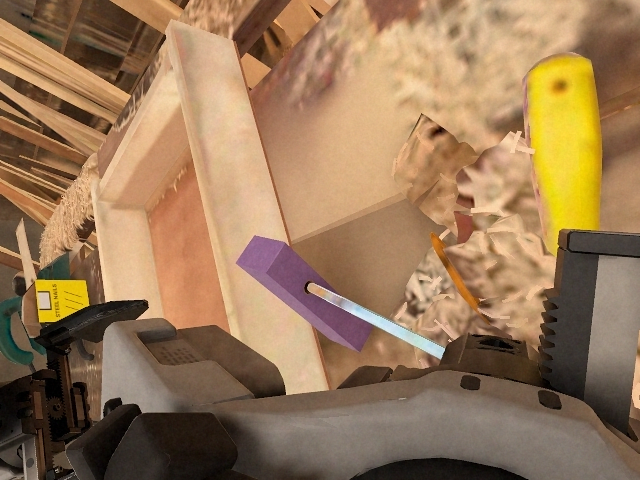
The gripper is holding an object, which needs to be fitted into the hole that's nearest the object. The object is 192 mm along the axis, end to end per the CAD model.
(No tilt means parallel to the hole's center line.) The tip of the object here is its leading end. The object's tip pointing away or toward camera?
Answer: away
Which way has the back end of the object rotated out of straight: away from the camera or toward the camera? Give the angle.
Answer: Toward the camera, 18.0°
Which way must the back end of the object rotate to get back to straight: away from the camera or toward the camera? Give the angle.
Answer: Away from the camera, 18.0°
